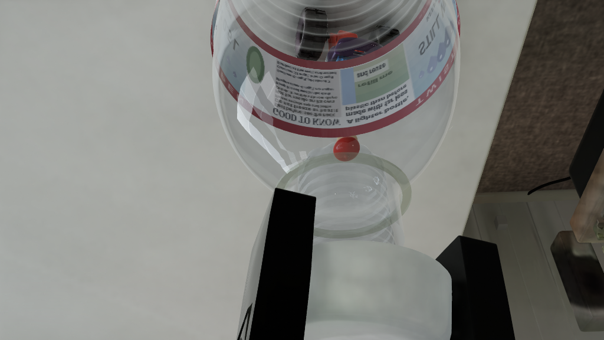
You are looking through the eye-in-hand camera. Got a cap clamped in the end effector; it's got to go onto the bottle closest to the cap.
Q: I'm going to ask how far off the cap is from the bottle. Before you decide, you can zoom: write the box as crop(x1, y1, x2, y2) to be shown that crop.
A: crop(210, 50, 500, 340)
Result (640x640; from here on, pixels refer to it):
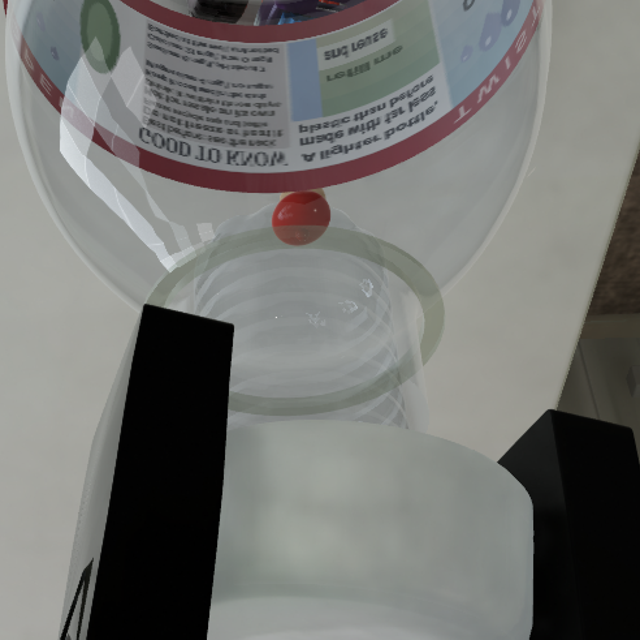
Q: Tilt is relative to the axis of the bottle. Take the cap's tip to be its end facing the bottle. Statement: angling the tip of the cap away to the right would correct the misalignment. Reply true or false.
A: false
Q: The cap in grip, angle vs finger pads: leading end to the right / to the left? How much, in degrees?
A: 0°
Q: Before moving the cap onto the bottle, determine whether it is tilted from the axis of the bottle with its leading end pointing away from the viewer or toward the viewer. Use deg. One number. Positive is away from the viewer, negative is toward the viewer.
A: -7
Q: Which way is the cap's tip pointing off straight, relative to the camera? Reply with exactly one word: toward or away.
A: toward
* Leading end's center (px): (346, 496)
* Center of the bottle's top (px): (297, 427)
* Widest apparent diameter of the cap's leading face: 364 px
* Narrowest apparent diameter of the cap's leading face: 138 px
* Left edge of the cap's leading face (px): (171, 483)
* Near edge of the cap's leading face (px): (340, 417)
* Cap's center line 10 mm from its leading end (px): (338, 622)
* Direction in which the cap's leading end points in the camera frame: [0.13, -0.83, 0.54]
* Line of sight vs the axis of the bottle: 58°
